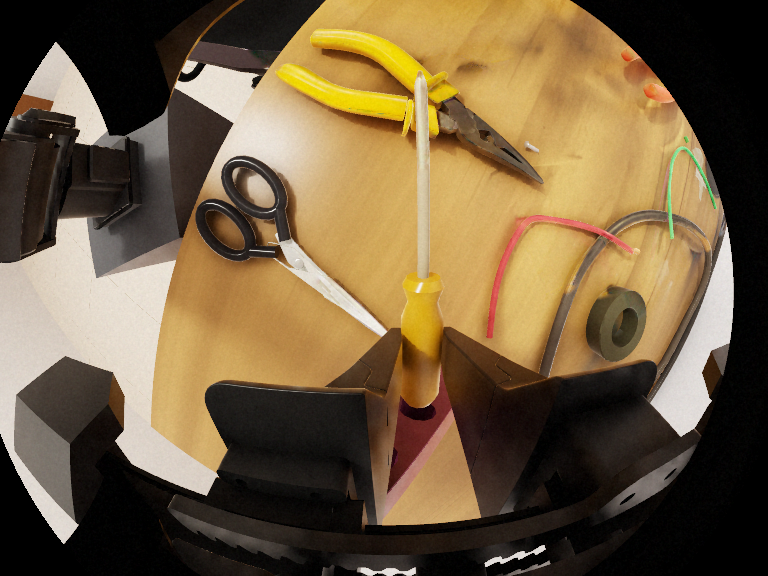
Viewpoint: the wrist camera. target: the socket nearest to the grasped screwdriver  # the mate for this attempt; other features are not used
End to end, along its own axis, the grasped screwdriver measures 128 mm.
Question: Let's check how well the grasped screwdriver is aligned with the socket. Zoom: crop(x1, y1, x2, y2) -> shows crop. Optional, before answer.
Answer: crop(320, 280, 520, 480)
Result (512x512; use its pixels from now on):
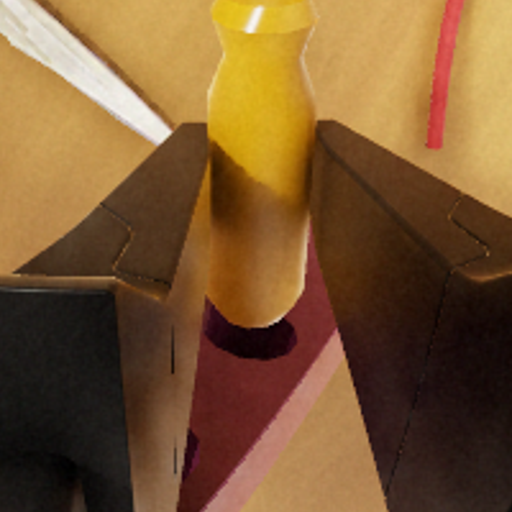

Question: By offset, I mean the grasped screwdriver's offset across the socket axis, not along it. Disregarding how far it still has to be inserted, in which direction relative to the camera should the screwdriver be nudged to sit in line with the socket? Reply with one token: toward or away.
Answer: away

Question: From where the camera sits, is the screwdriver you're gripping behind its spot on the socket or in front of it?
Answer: In front

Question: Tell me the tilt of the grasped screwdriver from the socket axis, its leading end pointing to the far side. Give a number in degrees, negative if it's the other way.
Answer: 13

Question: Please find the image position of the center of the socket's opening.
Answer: [248, 329]

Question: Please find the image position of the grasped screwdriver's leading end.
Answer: [252, 308]

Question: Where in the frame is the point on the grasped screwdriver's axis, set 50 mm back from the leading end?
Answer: [263, 46]

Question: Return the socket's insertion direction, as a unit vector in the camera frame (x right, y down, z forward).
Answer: [-0.17, 0.96, 0.20]

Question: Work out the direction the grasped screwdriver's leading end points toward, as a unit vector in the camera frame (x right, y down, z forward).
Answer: [0.03, 0.93, 0.37]

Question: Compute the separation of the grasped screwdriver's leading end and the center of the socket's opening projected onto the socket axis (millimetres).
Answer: 10 mm

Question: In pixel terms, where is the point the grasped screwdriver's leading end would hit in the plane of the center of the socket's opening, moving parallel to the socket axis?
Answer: [239, 353]

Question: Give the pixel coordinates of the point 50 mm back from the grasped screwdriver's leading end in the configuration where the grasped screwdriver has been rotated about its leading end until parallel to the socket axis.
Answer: [321, 32]
